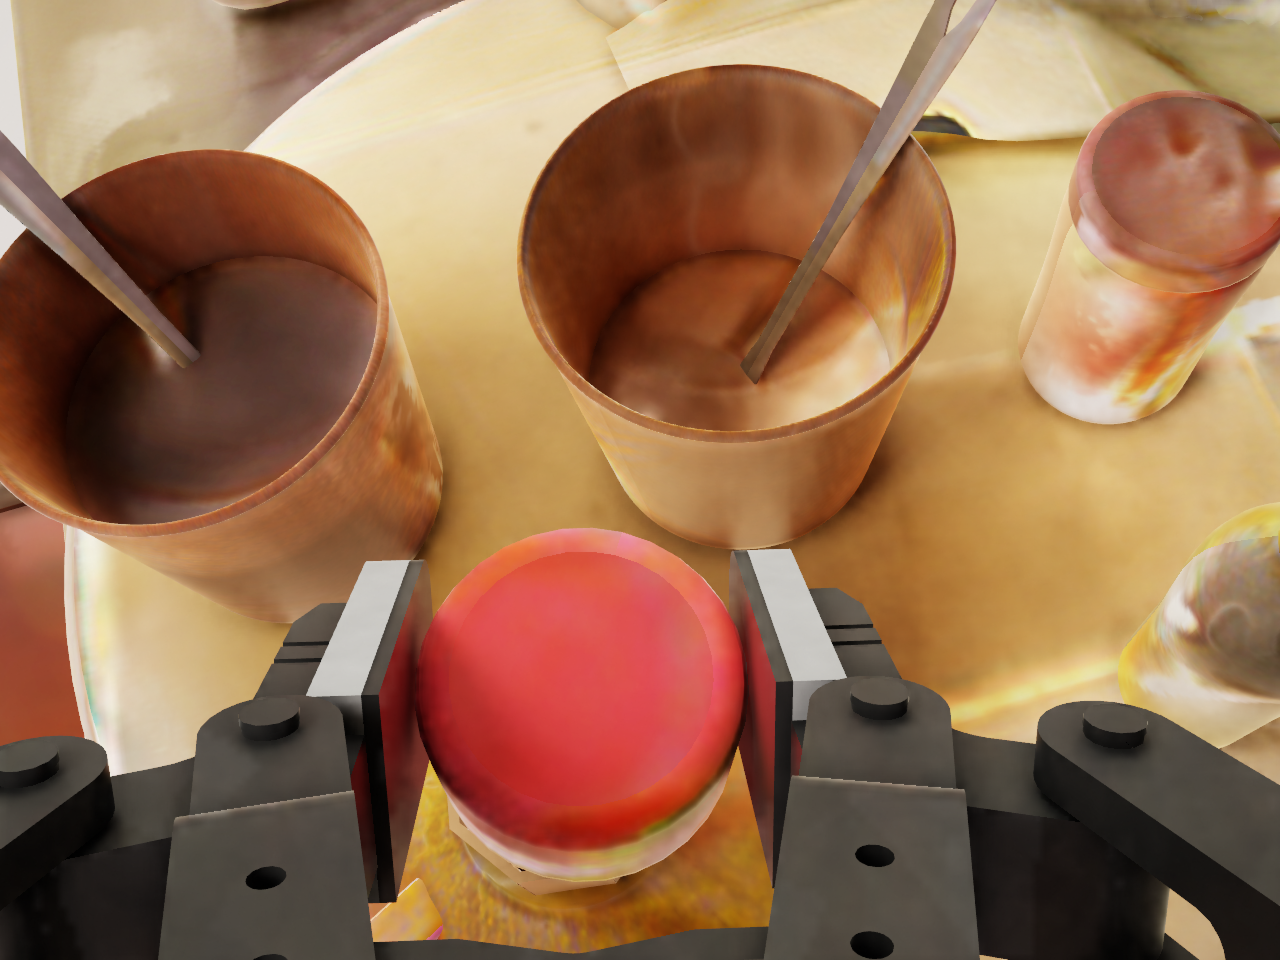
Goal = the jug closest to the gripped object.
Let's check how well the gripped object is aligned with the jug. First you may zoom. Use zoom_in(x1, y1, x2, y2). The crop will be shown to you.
zoom_in(470, 450, 980, 960)
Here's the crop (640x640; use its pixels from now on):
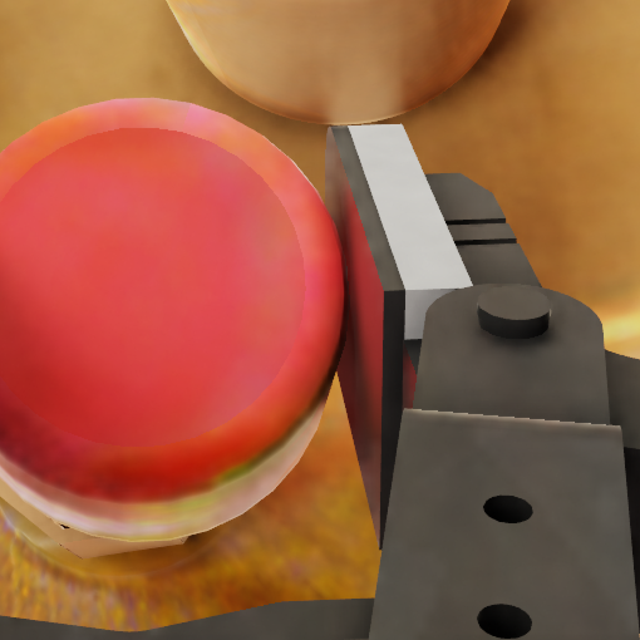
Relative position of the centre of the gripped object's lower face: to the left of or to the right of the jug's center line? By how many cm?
Right, 0.8 cm
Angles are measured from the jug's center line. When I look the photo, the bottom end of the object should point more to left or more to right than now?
right
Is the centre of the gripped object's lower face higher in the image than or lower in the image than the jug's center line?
Higher
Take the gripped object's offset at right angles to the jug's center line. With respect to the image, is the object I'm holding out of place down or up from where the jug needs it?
up
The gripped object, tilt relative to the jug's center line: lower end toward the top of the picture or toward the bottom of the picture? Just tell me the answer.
Down
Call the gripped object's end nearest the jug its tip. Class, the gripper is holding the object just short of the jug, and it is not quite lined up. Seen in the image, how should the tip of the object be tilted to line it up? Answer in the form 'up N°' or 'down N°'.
up 3°
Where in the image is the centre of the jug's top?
(99, 401)
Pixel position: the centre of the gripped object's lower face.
(144, 350)
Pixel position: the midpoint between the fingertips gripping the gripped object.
(140, 253)
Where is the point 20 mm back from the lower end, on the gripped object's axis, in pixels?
(140, 286)
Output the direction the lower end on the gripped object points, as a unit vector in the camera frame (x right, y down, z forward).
[-0.02, 0.44, 0.90]
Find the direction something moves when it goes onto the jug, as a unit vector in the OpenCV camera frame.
[0.08, 0.39, 0.92]
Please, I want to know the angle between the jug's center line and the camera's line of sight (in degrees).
14 deg
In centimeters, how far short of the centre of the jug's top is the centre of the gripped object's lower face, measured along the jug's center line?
Hard to tell from nearly end-on: probably 0.5 to 2.4 cm. A side view would help.
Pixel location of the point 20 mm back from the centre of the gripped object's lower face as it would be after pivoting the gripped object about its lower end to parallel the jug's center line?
(115, 300)
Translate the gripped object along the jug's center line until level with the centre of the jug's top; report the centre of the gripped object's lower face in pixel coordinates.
(169, 393)
